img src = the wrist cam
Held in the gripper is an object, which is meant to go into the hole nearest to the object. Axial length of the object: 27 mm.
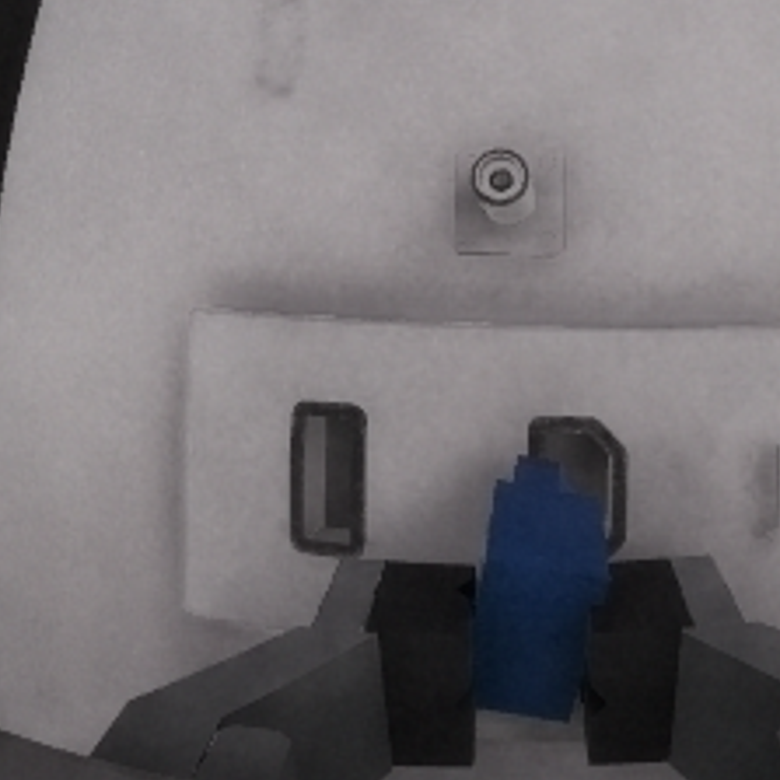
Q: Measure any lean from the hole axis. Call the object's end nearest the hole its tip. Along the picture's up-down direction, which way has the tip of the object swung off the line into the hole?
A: Upward
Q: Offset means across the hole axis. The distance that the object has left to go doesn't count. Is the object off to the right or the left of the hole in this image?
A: The left
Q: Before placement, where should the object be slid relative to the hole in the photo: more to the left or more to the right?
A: It should be slid more to the right.
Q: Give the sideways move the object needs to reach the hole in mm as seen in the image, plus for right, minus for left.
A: +5.3 mm
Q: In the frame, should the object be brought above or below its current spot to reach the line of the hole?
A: Above
